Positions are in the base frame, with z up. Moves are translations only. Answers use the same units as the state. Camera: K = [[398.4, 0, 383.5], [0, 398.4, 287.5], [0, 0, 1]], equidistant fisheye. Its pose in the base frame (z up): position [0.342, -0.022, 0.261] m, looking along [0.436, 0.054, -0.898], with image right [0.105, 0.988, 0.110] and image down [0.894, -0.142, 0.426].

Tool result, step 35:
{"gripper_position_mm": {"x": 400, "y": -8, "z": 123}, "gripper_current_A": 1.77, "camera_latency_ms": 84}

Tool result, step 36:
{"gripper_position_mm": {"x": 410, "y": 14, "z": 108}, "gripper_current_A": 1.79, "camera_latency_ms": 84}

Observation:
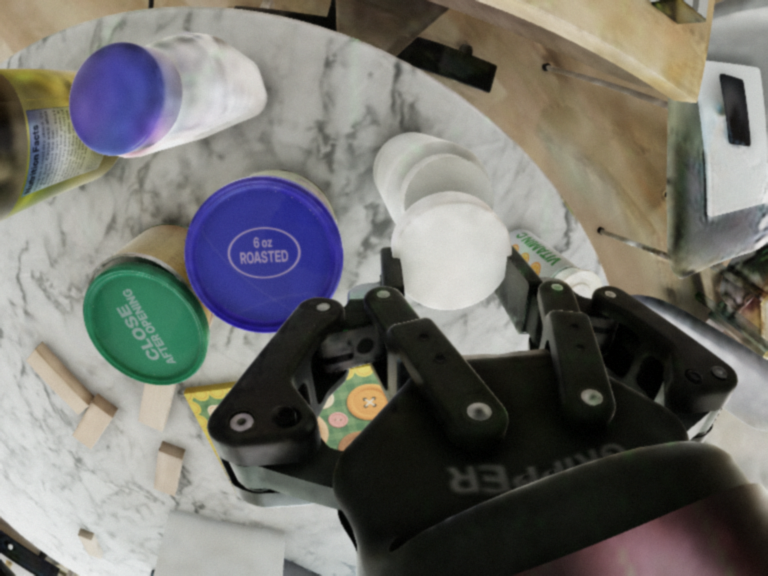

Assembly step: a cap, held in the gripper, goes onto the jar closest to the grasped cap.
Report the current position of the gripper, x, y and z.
{"x": 410, "y": 14, "z": 108}
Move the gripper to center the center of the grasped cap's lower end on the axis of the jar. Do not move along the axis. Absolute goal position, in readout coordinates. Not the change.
{"x": 396, "y": 19, "z": 108}
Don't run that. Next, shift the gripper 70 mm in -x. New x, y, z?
{"x": 340, "y": 14, "z": 108}
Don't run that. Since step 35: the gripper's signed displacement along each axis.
{"x": 10, "y": 22, "z": -15}
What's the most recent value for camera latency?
84 ms
